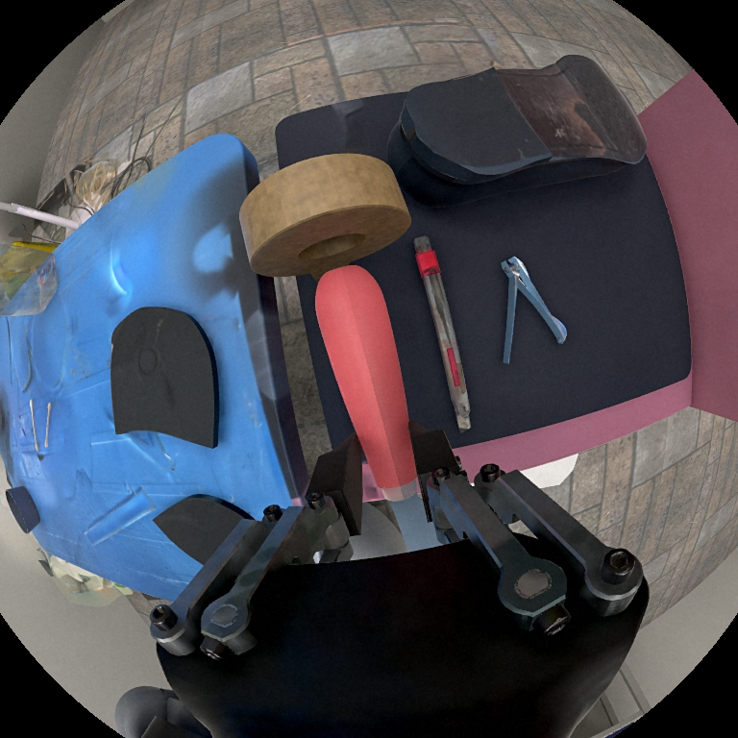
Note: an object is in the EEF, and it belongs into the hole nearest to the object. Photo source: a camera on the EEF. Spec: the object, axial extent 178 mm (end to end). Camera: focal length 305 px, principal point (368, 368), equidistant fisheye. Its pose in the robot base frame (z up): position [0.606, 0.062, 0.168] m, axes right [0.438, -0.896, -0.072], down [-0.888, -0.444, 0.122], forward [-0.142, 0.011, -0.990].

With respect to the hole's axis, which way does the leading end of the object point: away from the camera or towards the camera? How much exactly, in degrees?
2° away
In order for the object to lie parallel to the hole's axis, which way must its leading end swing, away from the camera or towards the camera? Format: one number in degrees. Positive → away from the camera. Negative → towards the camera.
-2
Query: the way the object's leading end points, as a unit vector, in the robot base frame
[0.74, 0.67, -0.04]
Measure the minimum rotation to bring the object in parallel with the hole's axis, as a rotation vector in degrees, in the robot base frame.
[1, -2, 1]
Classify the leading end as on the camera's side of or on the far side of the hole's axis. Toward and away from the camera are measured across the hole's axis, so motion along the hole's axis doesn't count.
far side
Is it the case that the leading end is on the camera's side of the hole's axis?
no
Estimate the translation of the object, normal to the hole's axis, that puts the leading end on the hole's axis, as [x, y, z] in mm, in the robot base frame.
[0.1, -0.1, 4.7]
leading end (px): (340, 270)
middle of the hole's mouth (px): (332, 246)
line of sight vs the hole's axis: 72°
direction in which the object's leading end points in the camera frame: [-0.28, -0.96, -0.06]
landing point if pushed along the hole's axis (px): (333, 249)
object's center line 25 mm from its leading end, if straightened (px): (355, 321)
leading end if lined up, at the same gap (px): (338, 268)
